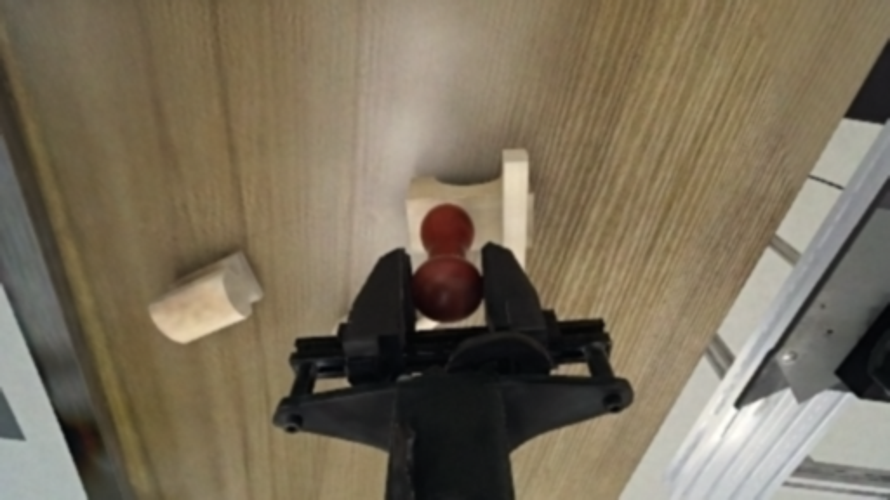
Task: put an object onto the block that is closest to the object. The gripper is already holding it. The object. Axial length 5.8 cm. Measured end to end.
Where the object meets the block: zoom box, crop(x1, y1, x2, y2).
crop(380, 140, 570, 330)
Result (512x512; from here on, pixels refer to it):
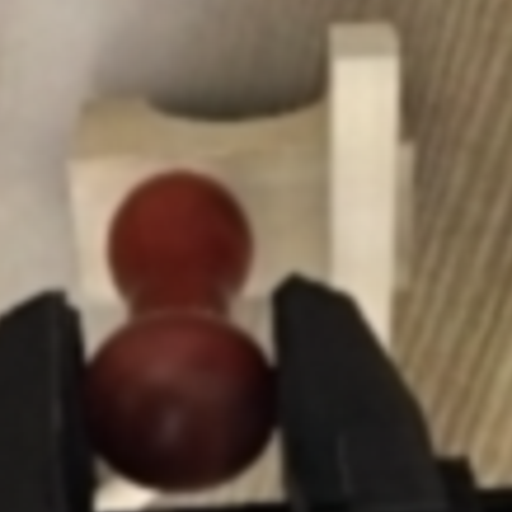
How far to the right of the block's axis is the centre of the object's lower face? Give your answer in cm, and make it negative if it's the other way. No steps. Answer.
-0.3
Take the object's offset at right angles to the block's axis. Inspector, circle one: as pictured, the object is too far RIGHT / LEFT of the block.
Left
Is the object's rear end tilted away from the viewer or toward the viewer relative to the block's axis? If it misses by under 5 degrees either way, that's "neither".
neither
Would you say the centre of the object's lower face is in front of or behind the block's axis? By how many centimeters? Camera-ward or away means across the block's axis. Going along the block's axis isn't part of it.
in front, 0.5 cm
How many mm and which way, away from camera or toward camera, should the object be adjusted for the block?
5 mm away from the camera.
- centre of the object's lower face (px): x=180, y=226
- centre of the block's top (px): x=199, y=229
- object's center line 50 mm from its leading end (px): x=179, y=413
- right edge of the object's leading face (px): x=247, y=228
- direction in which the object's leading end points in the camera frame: [0.01, -0.56, 0.83]
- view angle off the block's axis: 27 degrees
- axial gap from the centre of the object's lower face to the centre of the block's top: 0.9 cm
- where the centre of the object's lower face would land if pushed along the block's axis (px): x=181, y=203
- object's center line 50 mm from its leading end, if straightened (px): x=172, y=393
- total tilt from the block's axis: 4 degrees
